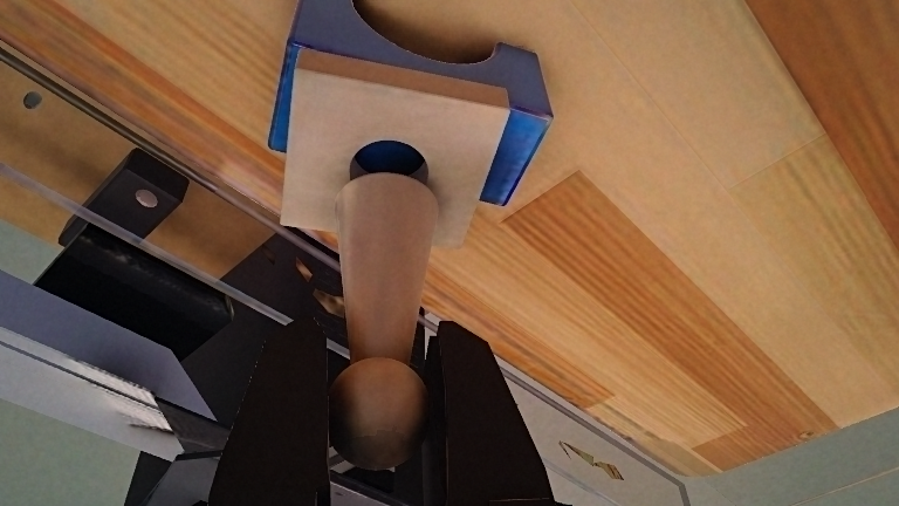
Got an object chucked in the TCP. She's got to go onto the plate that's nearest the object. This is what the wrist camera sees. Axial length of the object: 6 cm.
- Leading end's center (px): [386, 206]
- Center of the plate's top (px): [387, 172]
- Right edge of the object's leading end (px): [438, 209]
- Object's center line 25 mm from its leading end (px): [382, 298]
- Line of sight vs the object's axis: 49 degrees
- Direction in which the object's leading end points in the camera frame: [-0.02, -0.80, 0.60]
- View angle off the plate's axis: 39 degrees
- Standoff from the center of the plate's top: 3 mm
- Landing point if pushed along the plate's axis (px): [387, 199]
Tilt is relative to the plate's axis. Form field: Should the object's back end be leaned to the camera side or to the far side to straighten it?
The back end should be leaned 8° to the camera side.
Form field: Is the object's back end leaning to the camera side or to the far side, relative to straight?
The back end leans 8° to the far side.
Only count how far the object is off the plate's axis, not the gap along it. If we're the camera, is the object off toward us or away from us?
away from us
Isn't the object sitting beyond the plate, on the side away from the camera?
Yes
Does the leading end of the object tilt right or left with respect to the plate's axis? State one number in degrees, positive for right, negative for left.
0
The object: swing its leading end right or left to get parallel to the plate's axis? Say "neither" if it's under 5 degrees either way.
neither
